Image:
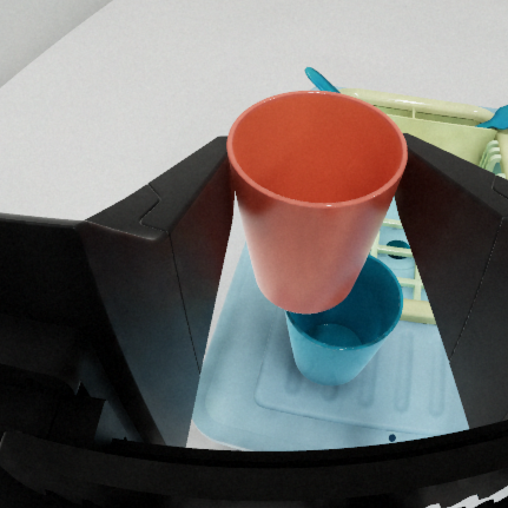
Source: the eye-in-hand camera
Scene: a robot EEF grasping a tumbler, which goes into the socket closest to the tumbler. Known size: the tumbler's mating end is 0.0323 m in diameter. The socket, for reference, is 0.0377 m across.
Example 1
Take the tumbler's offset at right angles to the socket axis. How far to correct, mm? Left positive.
-14 mm
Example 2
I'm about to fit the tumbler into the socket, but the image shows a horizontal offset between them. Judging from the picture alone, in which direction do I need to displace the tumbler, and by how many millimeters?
Right, 14 mm.
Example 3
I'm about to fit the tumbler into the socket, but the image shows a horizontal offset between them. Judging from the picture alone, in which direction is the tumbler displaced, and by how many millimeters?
Left, 14 mm.
